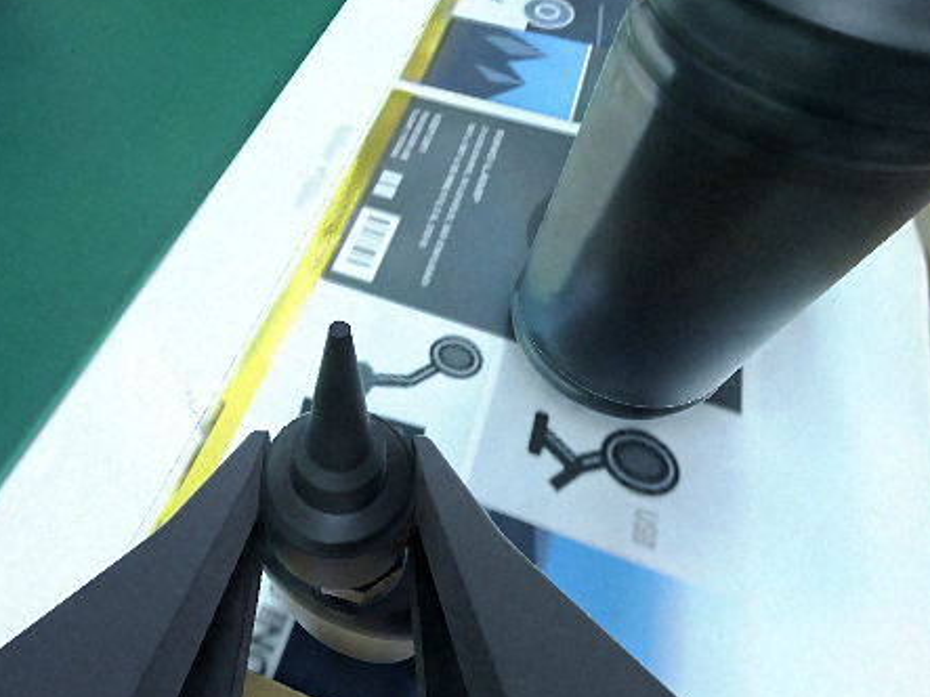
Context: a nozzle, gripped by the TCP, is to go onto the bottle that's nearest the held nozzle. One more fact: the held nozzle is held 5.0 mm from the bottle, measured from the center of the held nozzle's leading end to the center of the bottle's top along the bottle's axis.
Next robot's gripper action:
Swing the nozzle's back end 8° toward the bottom of the picture, pivoting on its lower end. Move the nozzle 2.9 mm to the right and 1.9 mm toward the bottom of the picture. Then push it straight on.
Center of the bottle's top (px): x=354, y=530
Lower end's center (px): x=338, y=512
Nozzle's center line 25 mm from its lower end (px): x=339, y=443
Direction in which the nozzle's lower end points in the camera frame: [-0.02, 0.68, 0.73]
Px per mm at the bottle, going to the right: 5.4
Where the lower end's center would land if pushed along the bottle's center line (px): x=339, y=519
